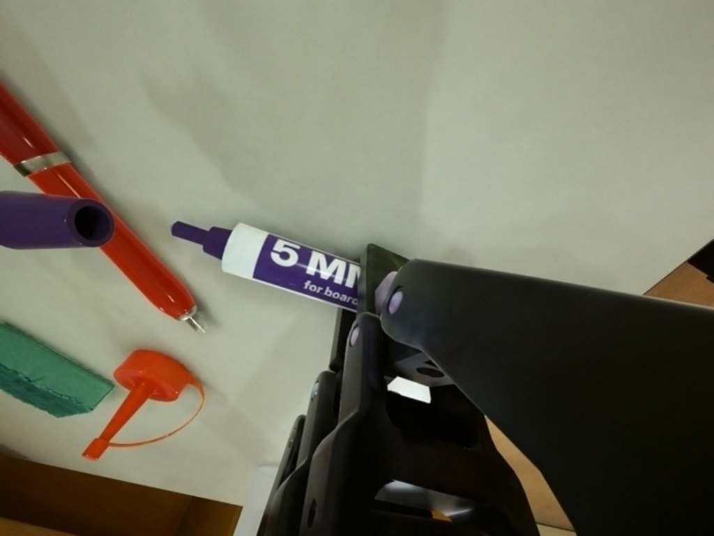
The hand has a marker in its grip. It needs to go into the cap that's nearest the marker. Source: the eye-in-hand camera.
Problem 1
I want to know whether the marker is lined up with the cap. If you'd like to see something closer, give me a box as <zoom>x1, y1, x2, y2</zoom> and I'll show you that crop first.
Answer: <zoom>0, 50, 320, 370</zoom>
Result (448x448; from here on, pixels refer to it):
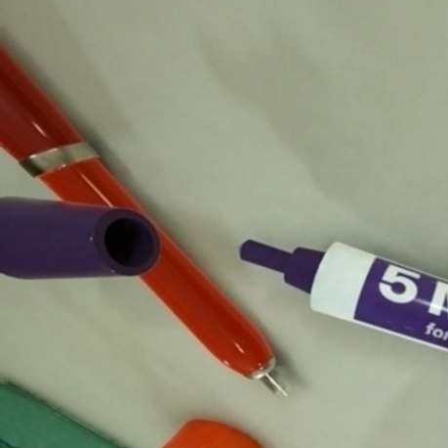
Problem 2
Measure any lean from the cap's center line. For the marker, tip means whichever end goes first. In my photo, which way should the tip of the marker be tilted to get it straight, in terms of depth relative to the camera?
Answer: Away from the camera
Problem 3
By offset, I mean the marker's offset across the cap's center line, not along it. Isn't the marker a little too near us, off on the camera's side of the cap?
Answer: Yes
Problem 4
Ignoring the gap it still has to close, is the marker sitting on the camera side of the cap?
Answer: Yes
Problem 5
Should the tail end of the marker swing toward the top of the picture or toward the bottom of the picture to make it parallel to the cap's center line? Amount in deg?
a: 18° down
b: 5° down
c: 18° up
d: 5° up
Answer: c
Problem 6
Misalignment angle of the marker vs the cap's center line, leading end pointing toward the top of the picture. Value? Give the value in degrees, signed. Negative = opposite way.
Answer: 18
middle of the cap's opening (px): [130, 242]
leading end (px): [236, 246]
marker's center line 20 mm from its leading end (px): [329, 276]
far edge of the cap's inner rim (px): [153, 243]
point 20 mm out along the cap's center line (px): [217, 246]
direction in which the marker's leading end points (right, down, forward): [-0.92, -0.32, -0.24]
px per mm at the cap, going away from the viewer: 4.4
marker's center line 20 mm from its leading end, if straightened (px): [327, 250]
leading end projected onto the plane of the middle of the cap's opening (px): [113, 241]
